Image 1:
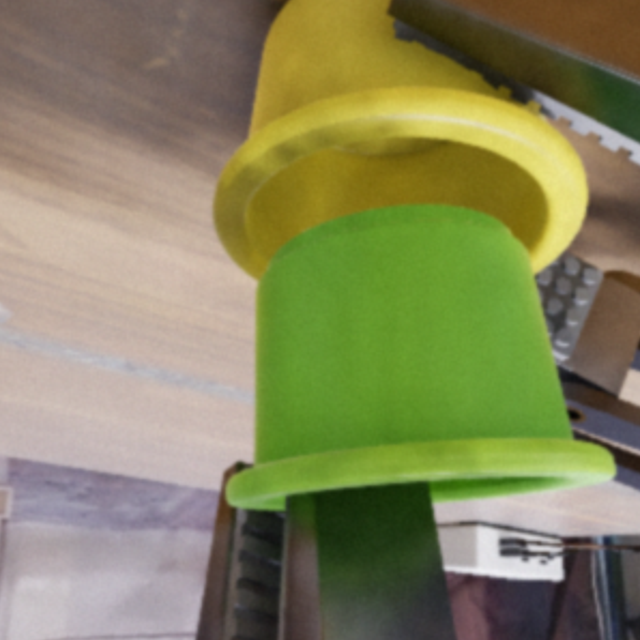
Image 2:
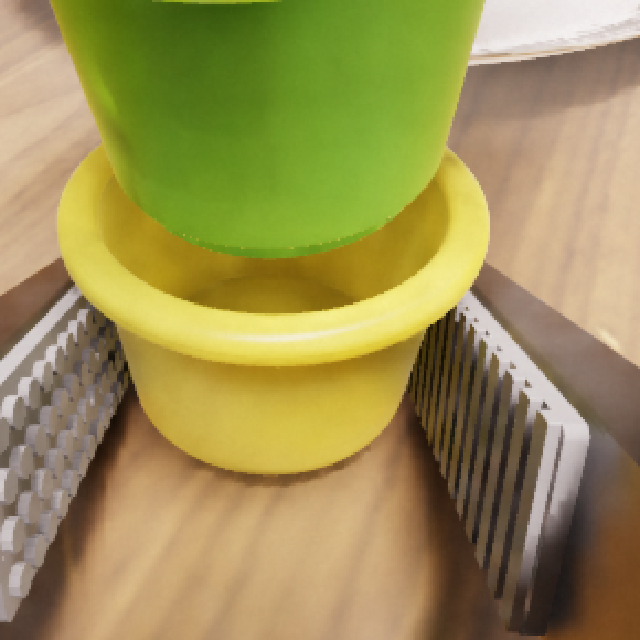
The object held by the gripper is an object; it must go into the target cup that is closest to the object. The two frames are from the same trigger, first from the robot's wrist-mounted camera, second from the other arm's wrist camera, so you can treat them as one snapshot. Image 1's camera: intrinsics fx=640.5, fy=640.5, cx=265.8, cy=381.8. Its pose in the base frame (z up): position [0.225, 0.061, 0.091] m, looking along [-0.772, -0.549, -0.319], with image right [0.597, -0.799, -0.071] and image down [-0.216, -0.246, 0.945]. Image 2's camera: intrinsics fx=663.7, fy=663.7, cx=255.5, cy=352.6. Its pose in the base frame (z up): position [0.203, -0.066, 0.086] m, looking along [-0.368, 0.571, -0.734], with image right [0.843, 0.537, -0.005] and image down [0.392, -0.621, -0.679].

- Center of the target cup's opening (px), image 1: [389, 240]
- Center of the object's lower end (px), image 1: [385, 266]
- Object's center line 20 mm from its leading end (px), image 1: [399, 394]
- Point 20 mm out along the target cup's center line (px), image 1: [388, 362]
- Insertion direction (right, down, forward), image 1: [0.07, -0.94, 0.32]
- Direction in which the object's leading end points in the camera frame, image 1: [-0.05, -0.97, 0.25]
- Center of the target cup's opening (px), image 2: [272, 188]
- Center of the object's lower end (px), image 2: [276, 152]
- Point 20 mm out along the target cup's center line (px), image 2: [275, 25]
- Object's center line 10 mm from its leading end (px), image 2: [273, 78]
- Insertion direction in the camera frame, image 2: [0.00, 0.68, 0.73]
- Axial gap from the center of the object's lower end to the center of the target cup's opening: 4.7 mm
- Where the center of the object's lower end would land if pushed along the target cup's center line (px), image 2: [275, 185]
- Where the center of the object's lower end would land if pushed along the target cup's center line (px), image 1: [386, 238]
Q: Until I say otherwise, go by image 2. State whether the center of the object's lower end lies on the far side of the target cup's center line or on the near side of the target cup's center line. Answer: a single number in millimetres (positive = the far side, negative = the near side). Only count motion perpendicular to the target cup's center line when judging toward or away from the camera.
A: 0.7
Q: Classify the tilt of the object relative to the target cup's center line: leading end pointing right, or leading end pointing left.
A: Right
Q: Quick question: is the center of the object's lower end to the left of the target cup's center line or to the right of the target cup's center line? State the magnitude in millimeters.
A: 0.4 mm right
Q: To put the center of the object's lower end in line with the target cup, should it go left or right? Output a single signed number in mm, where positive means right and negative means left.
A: -0.4
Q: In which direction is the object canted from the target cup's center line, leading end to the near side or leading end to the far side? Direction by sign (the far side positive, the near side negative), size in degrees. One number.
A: 8
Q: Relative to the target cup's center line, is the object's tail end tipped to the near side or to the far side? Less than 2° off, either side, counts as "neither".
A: Near side
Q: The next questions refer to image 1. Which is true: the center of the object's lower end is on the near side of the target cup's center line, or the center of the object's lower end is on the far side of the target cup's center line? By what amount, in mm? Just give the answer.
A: 0.6 mm to the near side
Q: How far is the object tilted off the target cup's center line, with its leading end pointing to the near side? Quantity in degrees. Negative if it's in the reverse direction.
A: 5
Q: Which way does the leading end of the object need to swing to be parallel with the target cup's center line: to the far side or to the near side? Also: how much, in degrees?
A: 5° to the far side
